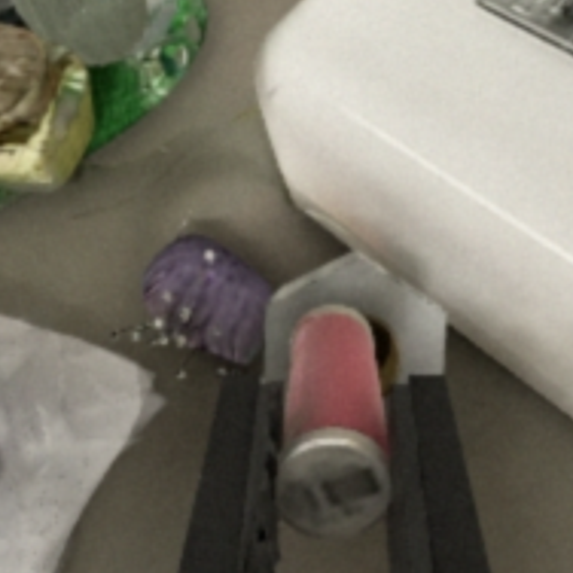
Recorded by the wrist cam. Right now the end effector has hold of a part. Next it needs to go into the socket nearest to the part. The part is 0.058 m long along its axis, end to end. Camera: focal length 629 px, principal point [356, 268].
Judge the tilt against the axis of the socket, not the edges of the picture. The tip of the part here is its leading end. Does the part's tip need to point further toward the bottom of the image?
Yes

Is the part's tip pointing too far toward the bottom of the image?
No

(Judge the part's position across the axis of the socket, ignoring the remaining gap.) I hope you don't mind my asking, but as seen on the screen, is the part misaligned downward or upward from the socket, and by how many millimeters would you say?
Upward, 5.5 mm

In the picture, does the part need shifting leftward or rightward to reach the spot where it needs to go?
It needs shifting rightward.

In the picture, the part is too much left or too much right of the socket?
Too much left
